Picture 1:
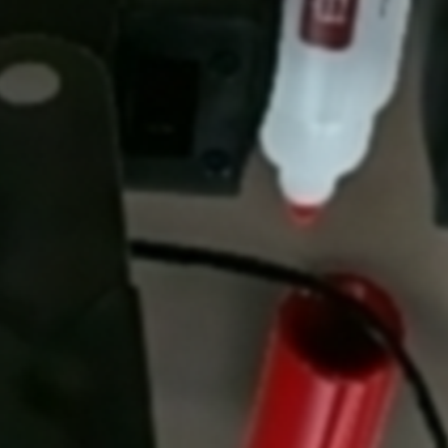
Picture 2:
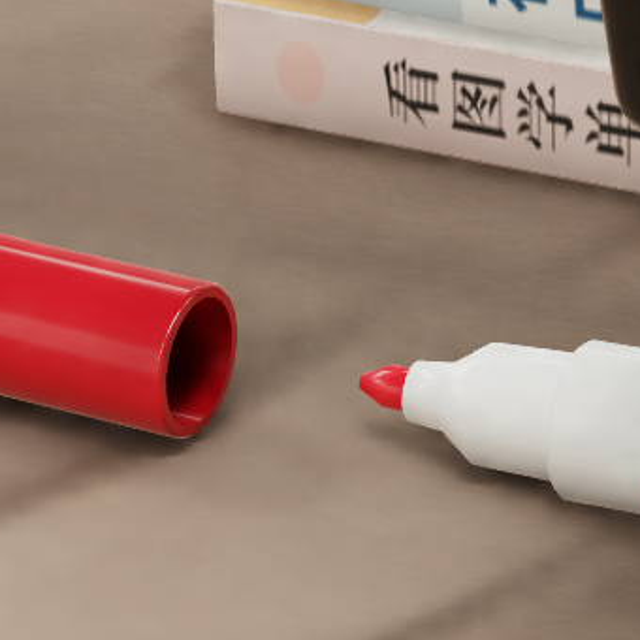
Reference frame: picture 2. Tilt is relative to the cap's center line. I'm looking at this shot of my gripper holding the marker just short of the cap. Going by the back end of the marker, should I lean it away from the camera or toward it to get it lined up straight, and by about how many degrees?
Toward the camera, 2.3°
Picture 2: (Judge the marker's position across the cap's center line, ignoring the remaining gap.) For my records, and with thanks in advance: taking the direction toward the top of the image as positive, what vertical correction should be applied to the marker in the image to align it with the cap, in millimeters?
-1.8 mm
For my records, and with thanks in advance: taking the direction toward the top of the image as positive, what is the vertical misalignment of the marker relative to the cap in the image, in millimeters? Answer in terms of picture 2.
+1.8 mm
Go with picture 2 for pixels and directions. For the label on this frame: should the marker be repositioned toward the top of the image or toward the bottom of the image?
Bottom
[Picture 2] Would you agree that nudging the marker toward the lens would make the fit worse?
No
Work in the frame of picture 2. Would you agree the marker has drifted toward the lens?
No
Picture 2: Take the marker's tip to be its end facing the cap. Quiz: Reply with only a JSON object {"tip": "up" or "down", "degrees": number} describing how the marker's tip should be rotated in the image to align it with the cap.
{"tip": "up", "degrees": 3.0}
